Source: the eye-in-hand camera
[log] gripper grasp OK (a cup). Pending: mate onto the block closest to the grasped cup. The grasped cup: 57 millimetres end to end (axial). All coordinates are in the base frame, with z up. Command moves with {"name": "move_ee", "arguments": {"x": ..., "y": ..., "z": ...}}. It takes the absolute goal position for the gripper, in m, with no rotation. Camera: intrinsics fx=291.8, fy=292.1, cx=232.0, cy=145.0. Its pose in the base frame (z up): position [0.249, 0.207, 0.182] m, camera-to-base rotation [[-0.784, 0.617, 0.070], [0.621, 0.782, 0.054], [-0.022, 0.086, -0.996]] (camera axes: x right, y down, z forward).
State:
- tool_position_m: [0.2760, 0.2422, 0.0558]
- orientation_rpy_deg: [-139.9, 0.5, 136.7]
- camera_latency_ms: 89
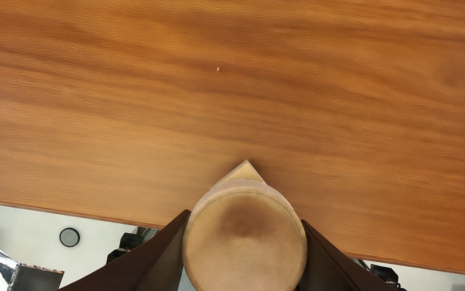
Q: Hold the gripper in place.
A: {"name": "move_ee", "arguments": {"x": 0.2760, "y": 0.2422, "z": 0.0558}}
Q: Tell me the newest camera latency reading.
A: 89 ms
